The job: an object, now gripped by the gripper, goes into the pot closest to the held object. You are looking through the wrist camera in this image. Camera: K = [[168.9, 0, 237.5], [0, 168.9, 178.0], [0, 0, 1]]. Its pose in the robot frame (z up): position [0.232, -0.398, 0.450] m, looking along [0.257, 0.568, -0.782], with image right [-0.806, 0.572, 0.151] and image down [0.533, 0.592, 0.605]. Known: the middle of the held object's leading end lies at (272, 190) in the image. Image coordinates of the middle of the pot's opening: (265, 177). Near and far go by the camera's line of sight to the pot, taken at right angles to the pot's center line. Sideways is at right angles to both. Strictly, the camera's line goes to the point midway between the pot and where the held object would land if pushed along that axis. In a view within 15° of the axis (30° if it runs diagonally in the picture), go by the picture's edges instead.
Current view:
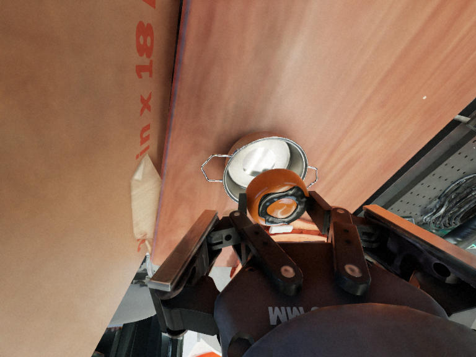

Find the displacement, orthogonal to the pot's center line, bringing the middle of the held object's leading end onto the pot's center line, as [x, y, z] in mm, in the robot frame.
[0.4, 0.1, 0.0]

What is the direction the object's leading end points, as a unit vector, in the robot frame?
[0.00, 0.01, -1.00]

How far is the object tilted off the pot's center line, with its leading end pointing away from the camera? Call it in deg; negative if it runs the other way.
1
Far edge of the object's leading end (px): (279, 206)
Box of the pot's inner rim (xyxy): [223, 138, 306, 206]
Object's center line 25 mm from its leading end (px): (280, 208)
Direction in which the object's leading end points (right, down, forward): [-0.15, -0.60, 0.79]
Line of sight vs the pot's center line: 41°
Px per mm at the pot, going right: 0.9
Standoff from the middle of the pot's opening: 22.6 mm
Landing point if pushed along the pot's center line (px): (266, 177)
